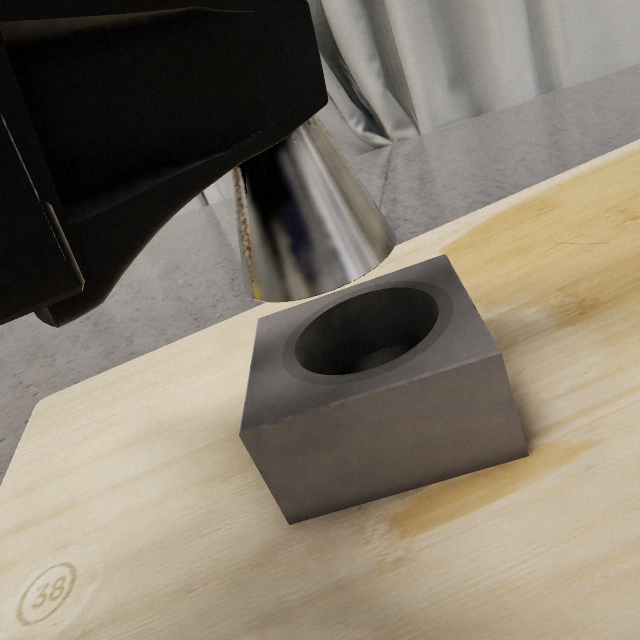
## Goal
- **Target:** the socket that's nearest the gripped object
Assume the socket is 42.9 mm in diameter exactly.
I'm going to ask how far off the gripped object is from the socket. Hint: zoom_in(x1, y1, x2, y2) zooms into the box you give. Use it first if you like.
zoom_in(200, 70, 570, 440)
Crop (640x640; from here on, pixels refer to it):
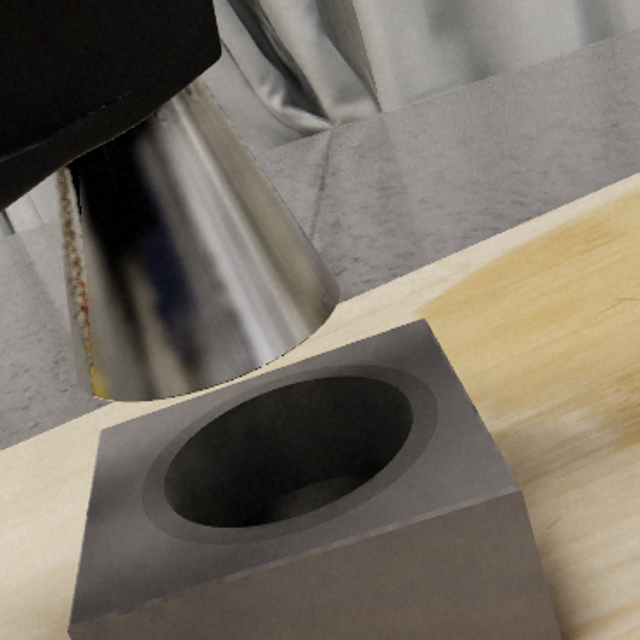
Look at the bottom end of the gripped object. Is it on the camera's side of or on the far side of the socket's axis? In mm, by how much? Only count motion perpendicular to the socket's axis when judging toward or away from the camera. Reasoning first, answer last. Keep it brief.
Leading end at x=205, y=328, socket at x=284, y=445
Gap along the axis ≈ 25.7 mm
Pushed straight in, it lands at x=262, y=467
Its miss has a component of 12.0 px towards the camera
Scale that way ≈ 3.0 px/mm
Offset = 12.0 / 3.0 = 4.0 mm
Answer: Camera's side, 4.0 mm
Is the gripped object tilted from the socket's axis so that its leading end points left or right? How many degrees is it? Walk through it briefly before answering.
Leading end at x=205, y=328
20 mm back along its center line: x=160, y=203
If it were straight, that would be at x=155, y=205
The difference has a component of 4.7 px right
At about 7.11 px/mm, that's 4.7 / 7.11 = 0.7 mm
Its top leans asin(0.7 / 20) = 2° that way, so its leading end points left
Answer: Left, 2°
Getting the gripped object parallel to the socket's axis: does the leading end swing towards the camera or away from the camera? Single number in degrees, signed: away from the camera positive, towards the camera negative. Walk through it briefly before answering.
Leading end at x=205, y=328
20 mm back along its center line: x=160, y=203
If it were straight, that would be at x=155, y=205
The difference has a component of 0.4 px towards the camera
At about 1.73 px/mm, that's 0.4 / 1.73 = 0.2 mm
Its top leans asin(0.2 / 20) = 1° that way, so its leading end points away from the camera
Answer: -1
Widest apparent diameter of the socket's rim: 262 px
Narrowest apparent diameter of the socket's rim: 127 px
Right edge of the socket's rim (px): x=407, y=397
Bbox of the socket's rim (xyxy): [163, 376, 413, 527]
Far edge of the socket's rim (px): x=262, y=393
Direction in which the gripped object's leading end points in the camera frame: [0.32, 0.83, 0.46]
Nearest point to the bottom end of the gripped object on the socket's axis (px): x=231, y=308
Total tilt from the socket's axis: 2°
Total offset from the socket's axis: 6.2 mm
